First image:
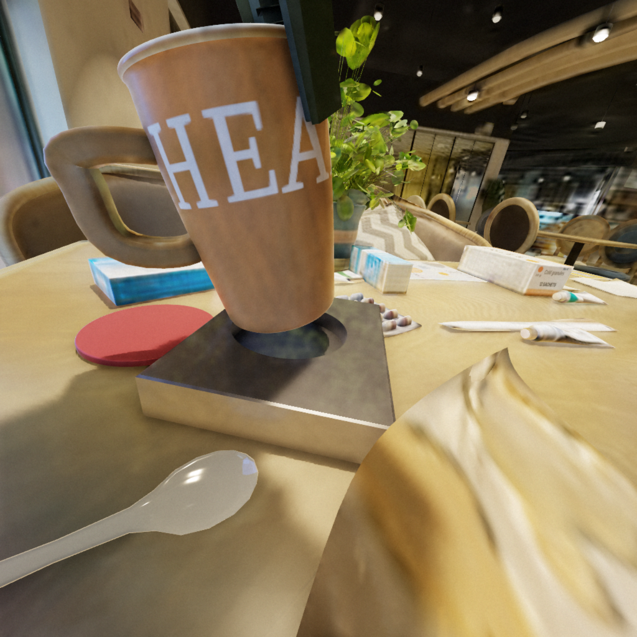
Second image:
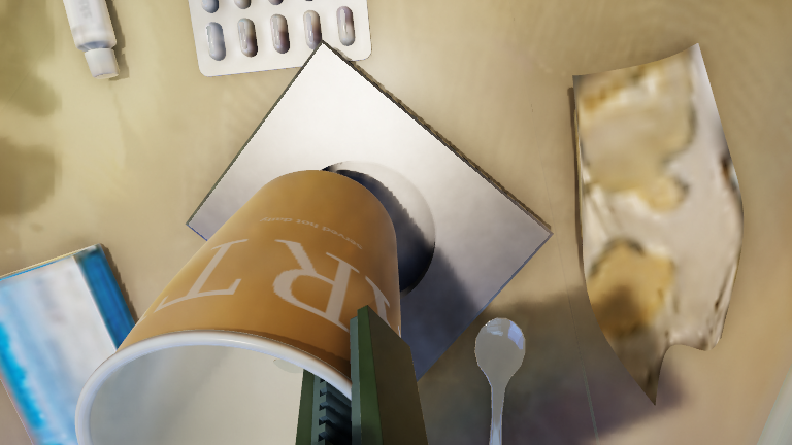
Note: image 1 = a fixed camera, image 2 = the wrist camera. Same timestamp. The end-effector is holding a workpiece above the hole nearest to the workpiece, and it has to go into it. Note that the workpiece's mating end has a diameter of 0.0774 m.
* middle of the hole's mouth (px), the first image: (290, 326)
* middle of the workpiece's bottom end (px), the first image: (282, 303)
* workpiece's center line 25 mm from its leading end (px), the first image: (275, 271)
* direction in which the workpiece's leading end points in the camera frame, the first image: [0.13, 0.83, 0.55]
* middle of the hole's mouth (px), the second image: (358, 237)
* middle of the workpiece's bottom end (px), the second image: (320, 239)
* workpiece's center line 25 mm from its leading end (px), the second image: (310, 265)
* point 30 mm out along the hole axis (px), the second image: (349, 251)
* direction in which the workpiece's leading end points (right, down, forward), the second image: [0.05, -0.46, 0.89]
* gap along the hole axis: 10.2 mm
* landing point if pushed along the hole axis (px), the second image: (324, 234)
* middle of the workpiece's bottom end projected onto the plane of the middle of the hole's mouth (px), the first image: (281, 315)
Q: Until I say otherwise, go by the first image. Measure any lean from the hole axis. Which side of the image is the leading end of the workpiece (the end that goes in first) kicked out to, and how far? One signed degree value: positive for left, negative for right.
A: -14°
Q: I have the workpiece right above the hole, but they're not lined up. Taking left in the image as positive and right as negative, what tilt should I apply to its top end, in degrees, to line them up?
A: -14°
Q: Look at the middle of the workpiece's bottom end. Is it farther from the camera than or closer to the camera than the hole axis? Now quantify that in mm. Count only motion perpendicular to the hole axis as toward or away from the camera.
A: 16.5 mm farther
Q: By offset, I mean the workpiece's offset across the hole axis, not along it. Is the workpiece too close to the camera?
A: No.
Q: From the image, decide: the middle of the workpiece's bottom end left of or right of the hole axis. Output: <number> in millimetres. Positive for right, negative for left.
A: -6.7
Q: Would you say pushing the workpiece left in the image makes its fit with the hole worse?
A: Yes
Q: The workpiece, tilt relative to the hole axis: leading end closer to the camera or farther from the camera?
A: farther
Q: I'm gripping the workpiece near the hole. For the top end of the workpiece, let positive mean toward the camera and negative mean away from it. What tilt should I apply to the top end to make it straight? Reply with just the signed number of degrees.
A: -8
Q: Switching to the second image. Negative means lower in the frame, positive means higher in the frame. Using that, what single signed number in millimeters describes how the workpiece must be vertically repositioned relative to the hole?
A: -1.0 mm
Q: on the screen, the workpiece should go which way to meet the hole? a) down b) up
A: a
